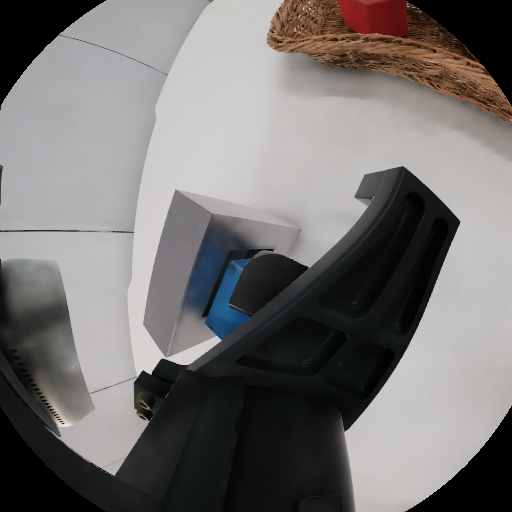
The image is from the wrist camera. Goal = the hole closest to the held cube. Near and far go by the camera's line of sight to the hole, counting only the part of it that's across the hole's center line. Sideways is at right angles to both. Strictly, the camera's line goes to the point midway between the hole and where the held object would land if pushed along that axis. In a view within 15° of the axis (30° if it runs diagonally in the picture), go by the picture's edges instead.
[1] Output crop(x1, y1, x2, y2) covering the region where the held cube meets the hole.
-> crop(180, 230, 330, 380)
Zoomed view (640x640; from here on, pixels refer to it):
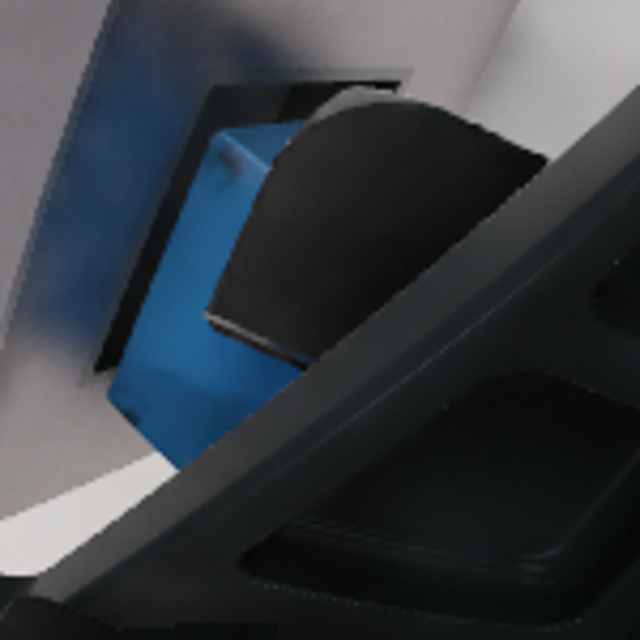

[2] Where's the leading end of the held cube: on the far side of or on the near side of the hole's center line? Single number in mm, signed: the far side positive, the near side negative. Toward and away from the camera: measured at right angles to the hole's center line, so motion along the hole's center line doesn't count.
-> 4

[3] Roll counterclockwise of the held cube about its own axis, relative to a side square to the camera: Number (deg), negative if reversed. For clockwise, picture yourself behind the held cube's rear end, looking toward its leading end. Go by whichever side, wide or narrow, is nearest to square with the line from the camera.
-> 32

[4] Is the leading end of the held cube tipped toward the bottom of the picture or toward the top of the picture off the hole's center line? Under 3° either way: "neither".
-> neither

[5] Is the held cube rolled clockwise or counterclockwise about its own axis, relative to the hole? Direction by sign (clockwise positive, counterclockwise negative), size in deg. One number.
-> 0
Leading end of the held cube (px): (257, 247)
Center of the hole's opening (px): (256, 219)
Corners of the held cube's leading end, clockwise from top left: (210, 126), (397, 108), (289, 324), (102, 398)
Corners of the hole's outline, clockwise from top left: (210, 85), (402, 79), (287, 304), (91, 375)
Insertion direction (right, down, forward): [-0.73, -0.52, 0.45]
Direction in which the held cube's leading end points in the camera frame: [-0.73, -0.51, 0.46]
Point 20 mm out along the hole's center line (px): (348, 294)
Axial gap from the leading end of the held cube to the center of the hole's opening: 2 mm
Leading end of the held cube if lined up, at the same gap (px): (263, 224)
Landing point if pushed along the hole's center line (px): (251, 241)
